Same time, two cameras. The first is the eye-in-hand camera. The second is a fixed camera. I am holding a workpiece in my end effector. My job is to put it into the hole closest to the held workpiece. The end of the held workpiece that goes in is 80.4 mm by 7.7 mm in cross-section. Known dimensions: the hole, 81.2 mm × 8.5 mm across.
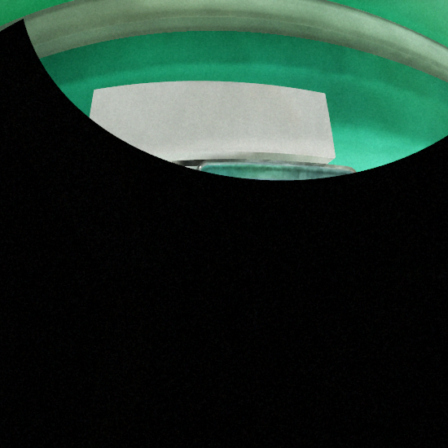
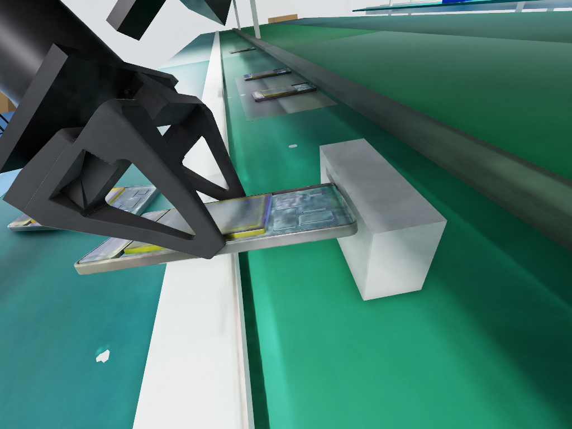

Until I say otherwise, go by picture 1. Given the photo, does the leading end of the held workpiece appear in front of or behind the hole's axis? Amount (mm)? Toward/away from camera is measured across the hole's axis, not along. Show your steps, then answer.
Picture 1: leading end at x=278, y=162, hole at x=214, y=162
Picture 2: leading end at x=344, y=203, hole at x=339, y=193
Let g be the gap along the axis, d the offset away from picture 1's camera, and s the offset to the right in picture 1
s ≈ 32.1 mm
In picture 1 it looks 1.1 mm out along the axis: 0.92 g + 0.4 d - 0.04 s = 1.1
In picture 2 it looks 6.7 mm across the axis (down is positive): 0.92 d + 0.39 s = 6.7
Solving: g = 5.3 mm, d = -6.3 mm
Final answer: 6.3 mm in front

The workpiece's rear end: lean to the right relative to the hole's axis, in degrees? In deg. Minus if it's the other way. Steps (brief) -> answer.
Leading end at x=278, y=162
10 mm back along its center line: x=277, y=180
If it were straight, that would be at x=279, y=180
The difference has a component of 2.3 px to the left
At about 2.04 px/mm, that's 2.3 / 2.04 = 1.1 mm
Its rear end leans asin(1.1 / 10) = 6° that way, so its leading end points to the right
Final answer: -6

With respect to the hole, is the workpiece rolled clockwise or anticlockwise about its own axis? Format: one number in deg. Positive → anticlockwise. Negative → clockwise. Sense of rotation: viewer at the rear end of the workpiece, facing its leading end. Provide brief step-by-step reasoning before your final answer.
Across its leading end, its midline runs from x=201, y=162 to x=353, y=168
Matched to the hole, that would run from x=200, y=154 to x=345, y=175
So it's rolled about 16° anticlockwise
Final answer: 16

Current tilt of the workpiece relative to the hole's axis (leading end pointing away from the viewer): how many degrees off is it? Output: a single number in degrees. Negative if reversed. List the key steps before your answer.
If it were straight, the workpiece would be seen about 67° from end-on
It's seen about 68° from end-on
Its rear end leans 68 - 67 = 1° away from the viewer, so its leading end points toward the viewer
Final answer: -1
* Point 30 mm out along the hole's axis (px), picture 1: x=217, y=216
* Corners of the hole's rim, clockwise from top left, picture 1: x=134, y=164, x=290, y=161, x=285, y=166, x=137, y=170
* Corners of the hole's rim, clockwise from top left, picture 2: x=325, y=166, x=357, y=222, x=356, y=231, x=326, y=174
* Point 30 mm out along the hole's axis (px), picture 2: x=302, y=200
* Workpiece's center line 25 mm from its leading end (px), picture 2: x=308, y=208
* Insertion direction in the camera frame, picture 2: [0.98, -0.18, 0.03]
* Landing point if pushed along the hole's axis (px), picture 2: x=352, y=201
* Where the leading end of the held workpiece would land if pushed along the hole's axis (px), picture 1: x=277, y=153

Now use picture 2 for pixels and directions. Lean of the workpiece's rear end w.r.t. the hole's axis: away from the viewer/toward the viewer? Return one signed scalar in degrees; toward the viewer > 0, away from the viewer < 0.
-6

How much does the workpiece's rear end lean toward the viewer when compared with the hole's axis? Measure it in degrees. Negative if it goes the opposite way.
-6
